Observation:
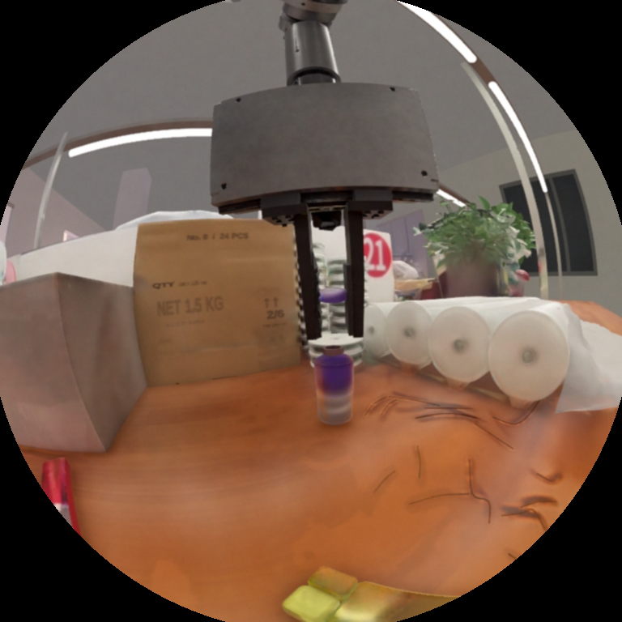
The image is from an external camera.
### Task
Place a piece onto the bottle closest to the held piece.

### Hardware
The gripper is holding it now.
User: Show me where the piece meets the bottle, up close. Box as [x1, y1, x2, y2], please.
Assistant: [300, 280, 400, 380]
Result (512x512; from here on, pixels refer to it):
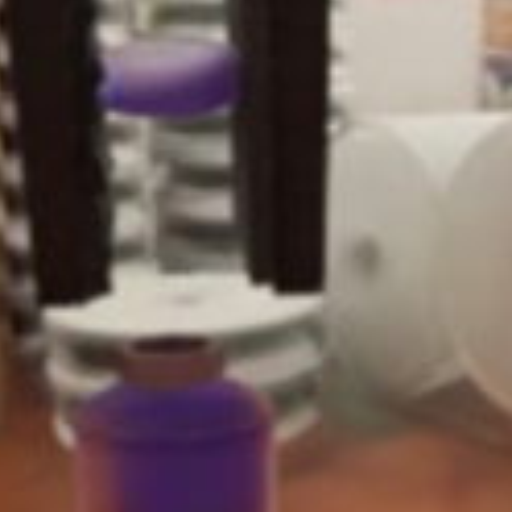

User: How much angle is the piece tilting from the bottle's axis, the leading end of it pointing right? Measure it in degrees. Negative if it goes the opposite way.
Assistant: -0.3

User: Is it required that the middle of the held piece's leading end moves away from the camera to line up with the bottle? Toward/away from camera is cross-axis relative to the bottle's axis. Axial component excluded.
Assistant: No

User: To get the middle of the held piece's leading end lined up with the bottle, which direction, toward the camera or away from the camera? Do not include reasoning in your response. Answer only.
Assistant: Toward

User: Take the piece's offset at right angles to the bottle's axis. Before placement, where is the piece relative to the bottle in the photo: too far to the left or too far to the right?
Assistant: It's too far to the right.

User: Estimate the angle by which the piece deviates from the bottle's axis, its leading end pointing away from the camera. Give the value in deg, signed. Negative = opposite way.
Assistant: +12.9

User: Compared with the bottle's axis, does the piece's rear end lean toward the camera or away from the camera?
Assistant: Toward
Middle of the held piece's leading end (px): [170, 103]
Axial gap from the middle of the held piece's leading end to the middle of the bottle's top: 29.7 mm
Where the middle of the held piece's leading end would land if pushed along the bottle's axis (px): [182, 332]
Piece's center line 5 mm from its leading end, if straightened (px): [168, 64]
